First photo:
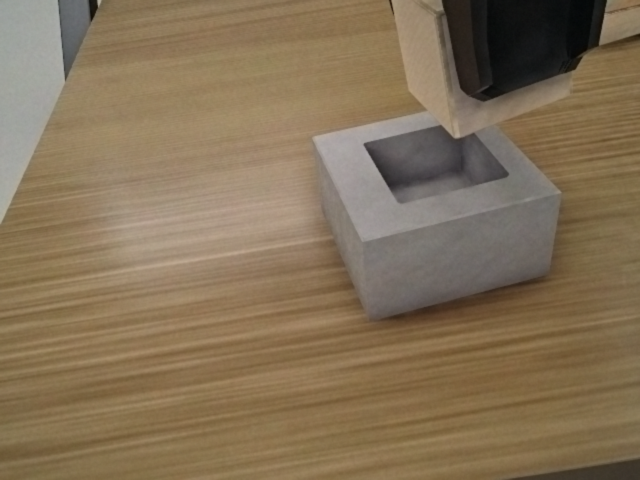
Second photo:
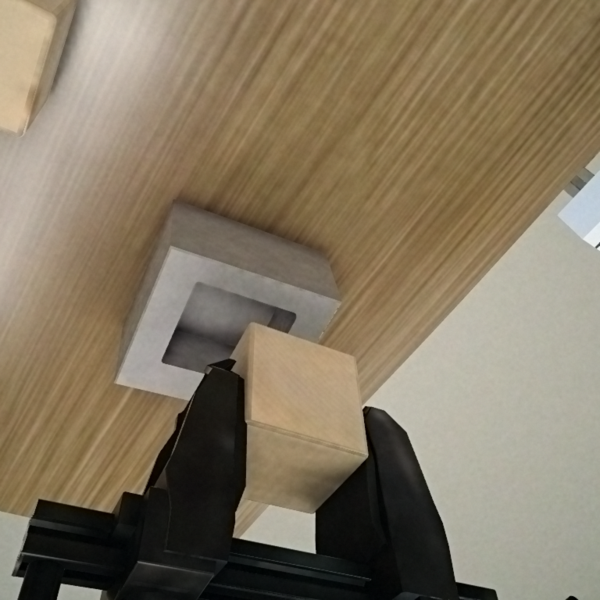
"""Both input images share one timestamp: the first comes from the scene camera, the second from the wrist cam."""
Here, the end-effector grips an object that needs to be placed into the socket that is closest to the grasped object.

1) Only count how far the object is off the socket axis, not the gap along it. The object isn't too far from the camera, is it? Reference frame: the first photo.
No, it isn't.
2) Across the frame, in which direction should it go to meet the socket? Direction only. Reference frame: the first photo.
left
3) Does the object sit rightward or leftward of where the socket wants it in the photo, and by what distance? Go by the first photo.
Rightward, 13 mm
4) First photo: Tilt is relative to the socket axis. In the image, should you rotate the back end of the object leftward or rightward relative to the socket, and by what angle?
Rightward, 9°
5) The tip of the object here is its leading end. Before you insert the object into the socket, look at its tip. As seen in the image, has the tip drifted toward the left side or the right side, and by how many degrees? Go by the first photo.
The right side, 9 degrees
